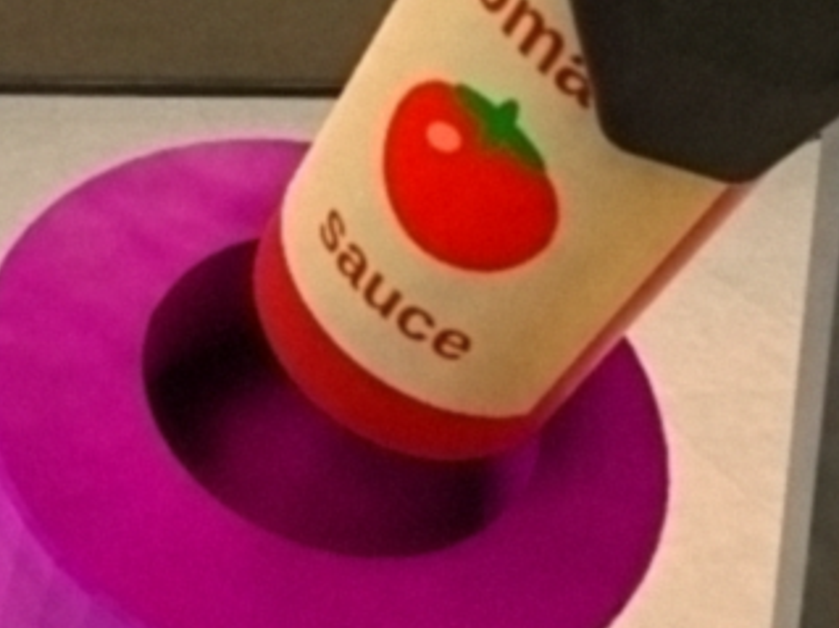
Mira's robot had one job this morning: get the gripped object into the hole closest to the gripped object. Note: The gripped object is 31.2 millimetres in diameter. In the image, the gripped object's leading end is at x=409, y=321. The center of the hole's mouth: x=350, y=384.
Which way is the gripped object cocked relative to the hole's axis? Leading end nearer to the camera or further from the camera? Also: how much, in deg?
2° further

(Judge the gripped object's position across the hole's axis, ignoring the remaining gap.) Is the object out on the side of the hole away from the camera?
Yes

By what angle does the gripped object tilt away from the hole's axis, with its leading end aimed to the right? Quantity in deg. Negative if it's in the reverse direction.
-8

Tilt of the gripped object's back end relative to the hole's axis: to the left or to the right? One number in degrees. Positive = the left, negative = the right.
-8

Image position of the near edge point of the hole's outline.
x=279, y=537

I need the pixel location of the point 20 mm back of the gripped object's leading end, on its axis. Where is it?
x=506, y=189

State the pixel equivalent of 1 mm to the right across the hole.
11.2

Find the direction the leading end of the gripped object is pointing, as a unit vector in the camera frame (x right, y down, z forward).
[-0.49, 0.55, 0.67]

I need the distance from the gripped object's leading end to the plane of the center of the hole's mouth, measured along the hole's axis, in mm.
2.3

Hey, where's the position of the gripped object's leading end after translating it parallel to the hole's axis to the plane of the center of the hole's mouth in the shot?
x=402, y=337

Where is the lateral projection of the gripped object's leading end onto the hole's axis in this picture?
x=357, y=368
